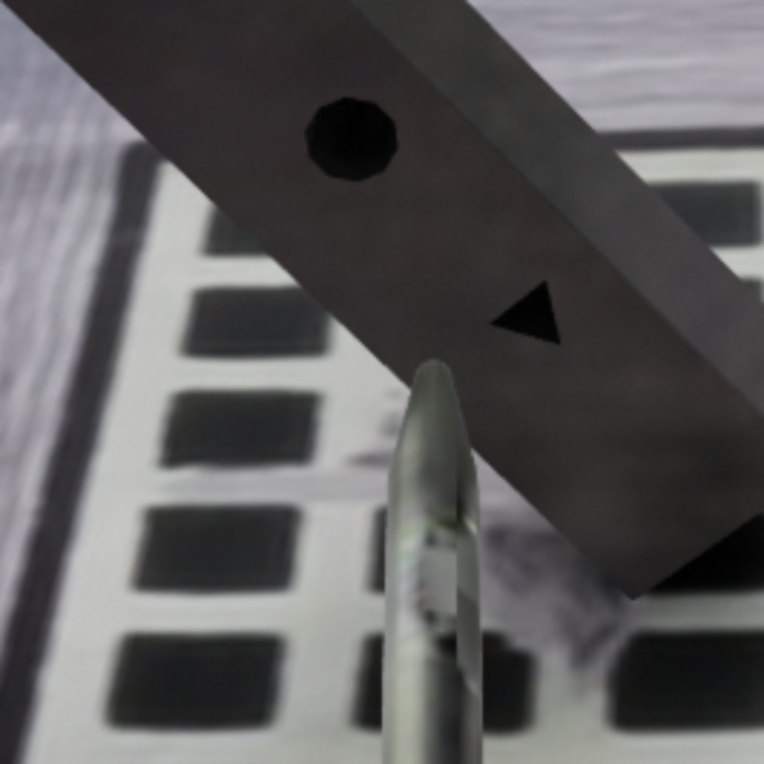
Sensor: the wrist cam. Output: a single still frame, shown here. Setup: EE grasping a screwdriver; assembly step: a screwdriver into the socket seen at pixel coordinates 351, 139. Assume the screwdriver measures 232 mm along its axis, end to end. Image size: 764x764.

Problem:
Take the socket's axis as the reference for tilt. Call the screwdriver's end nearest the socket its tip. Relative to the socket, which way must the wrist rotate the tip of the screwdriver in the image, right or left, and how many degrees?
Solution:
Right, 2 degrees

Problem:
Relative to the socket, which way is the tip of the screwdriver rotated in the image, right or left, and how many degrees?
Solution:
Left, 2 degrees

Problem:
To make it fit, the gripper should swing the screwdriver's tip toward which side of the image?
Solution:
Right

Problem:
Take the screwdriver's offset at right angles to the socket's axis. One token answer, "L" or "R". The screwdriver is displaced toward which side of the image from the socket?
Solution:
R

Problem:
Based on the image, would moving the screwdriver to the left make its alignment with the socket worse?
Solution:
No

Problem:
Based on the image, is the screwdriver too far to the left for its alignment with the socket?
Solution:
No

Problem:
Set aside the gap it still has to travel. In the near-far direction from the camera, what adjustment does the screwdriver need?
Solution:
Move it nearer the camera.

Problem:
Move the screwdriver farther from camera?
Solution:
No
